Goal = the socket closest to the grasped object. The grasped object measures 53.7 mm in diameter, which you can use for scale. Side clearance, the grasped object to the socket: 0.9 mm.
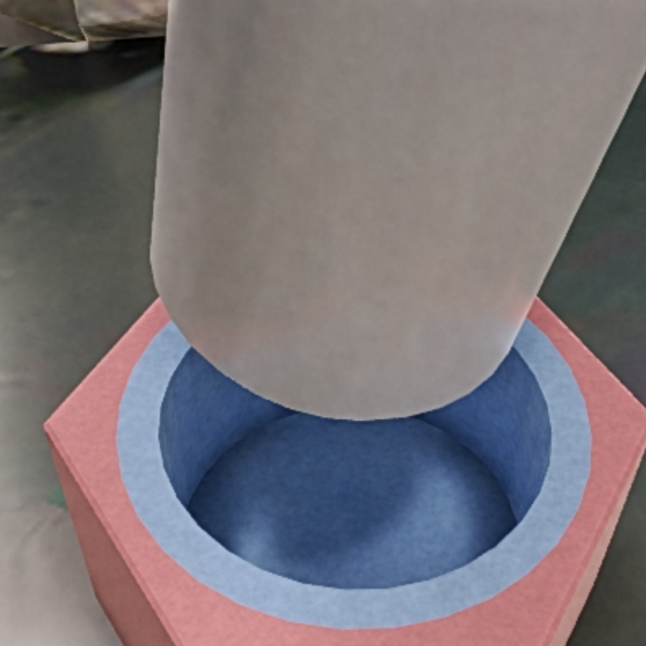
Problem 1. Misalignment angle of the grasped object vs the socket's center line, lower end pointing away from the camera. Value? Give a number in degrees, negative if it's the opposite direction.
3
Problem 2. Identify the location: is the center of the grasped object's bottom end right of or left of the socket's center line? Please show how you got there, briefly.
Lower end at (338, 280), socket at (357, 419)
Gap along the axis ≈ 8.5 mm
Pushed straight in, it lands at (337, 320)
Its miss has a component of 23.7 px left
Scale that way ≈ 6.8 px/mm
Offset = 23.7 / 6.8 = 3.5 mm
=> left
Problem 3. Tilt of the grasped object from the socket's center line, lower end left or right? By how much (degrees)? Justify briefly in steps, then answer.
Lower end at (338, 280)
30 mm back along its center line: (382, 119)
If it were straight, that would be at (341, 107)
The difference has a component of 40.4 px right
At about 8.01 px/mm, that's 40.4 / 8.01 = 5.0 mm
Its top leans asin(5.0 / 30) = 10° that way, so its lower end points left
=> 10° left
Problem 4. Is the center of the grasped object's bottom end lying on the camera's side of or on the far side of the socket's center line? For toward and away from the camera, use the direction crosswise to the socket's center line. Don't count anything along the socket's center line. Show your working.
Lower end at (338, 280), socket at (357, 419)
Gap along the axis ≈ 8.5 mm
Pushed straight in, it lands at (337, 320)
Its miss has a component of 98.1 px away from the camera
Scale that way ≈ 5.13 px/mm
Offset = 98.1 / 5.13 = 19.1 mm
=> far side
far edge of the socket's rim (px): (361, 280)
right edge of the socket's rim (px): (551, 426)
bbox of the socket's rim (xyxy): [158, 280, 551, 588]
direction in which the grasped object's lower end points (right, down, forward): [-0.24, 0.54, 0.81]
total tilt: 10°
